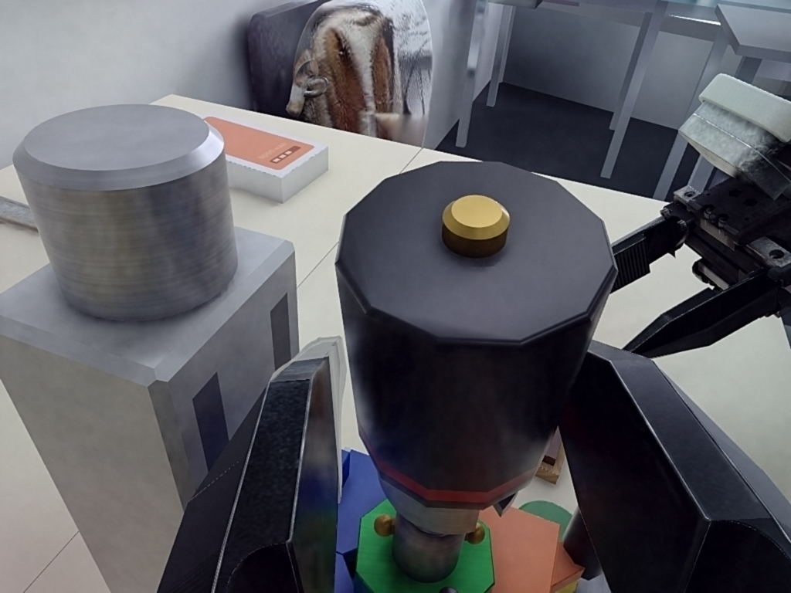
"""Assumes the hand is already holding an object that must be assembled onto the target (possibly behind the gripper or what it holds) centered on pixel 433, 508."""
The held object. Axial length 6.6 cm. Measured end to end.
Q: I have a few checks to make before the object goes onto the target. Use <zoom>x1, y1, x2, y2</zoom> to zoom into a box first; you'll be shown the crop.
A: <zoom>230, 243, 580, 593</zoom>
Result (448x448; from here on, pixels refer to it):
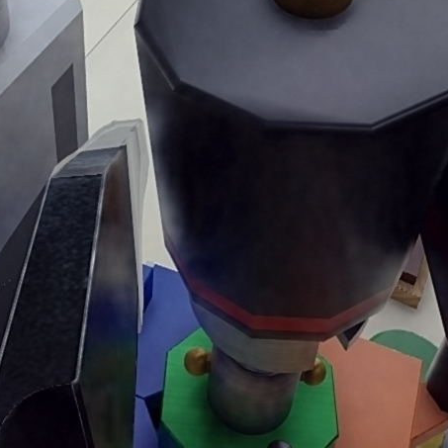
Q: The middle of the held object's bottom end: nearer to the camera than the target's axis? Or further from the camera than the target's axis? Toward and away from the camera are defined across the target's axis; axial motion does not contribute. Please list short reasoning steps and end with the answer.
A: Leading end at (279,278), target at (260,339)
Gap along the axis ≈ 6.6 mm
Pushed straight on, it lands at (274,302)
Its miss has a component of 39.6 px further from the camera
Scale that way ≈ 5.35 px/mm
Offset = 39.6 / 5.35 = 7.4 mm
Final answer: Further
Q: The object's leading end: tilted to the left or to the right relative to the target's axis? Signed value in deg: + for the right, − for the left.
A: 3
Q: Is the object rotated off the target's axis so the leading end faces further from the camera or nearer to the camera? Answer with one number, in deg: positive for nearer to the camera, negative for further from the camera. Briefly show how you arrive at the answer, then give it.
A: Leading end at (279,278)
50 mm back along its center line: (302,72)
If it were straight, that would be at (334,22)
The difference has a component of 48.3 px nearer to the camera
At about 4.99 px/mm, that's 48.3 / 4.99 = 9.7 mm
Its top leans asin(9.7 / 50) = 11° that way, so its leading end points further from the camera
Final answer: -11
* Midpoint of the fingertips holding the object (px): (280,118)
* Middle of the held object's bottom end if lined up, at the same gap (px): (265,315)
